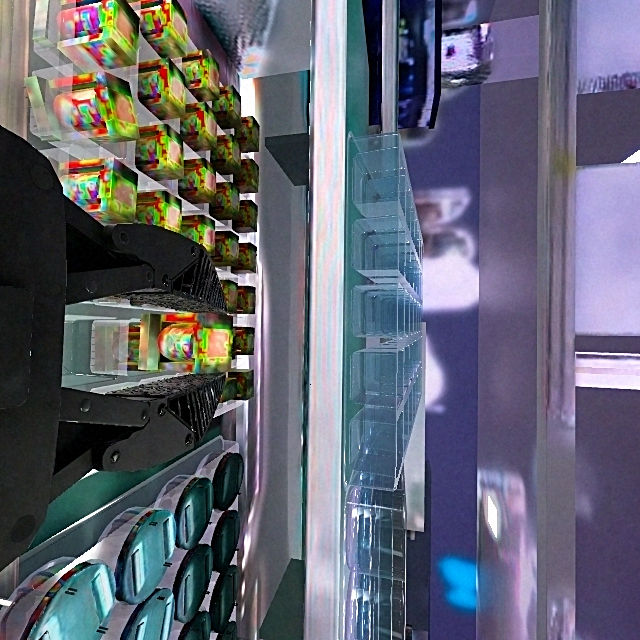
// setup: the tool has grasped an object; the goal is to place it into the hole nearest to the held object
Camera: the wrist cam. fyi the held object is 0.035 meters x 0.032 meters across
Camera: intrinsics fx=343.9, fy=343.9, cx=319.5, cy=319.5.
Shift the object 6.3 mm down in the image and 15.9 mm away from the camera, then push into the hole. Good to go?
No. That move goes the wrong way. Tilt the object's rear end 20.9 degrees away from the camera, pivoting on its leading end. Move the object 6.3 mm down in the image and 15.9 mm toward the camera. Then slide it straight in.

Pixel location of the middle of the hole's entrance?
(92, 349)

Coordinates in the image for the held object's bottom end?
(162, 341)

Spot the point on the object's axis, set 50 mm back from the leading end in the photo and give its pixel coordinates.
(216, 343)

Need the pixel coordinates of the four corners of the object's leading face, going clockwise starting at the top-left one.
(139, 319), (185, 322), (183, 361), (137, 363)

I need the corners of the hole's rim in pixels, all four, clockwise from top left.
(62, 314), (119, 317), (117, 379), (59, 388)

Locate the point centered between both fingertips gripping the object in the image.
(219, 343)

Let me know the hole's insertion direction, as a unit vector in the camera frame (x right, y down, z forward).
[-0.98, -0.01, 0.21]

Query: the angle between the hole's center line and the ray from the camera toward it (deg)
44.4 degrees

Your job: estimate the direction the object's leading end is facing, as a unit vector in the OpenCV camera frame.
[-0.84, 0.02, 0.55]

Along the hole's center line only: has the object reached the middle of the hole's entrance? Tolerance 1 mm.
no

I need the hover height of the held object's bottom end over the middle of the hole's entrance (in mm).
36.0 mm

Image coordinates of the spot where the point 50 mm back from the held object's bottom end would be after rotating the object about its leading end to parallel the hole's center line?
(236, 343)

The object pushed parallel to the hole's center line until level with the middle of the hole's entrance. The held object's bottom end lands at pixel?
(114, 340)
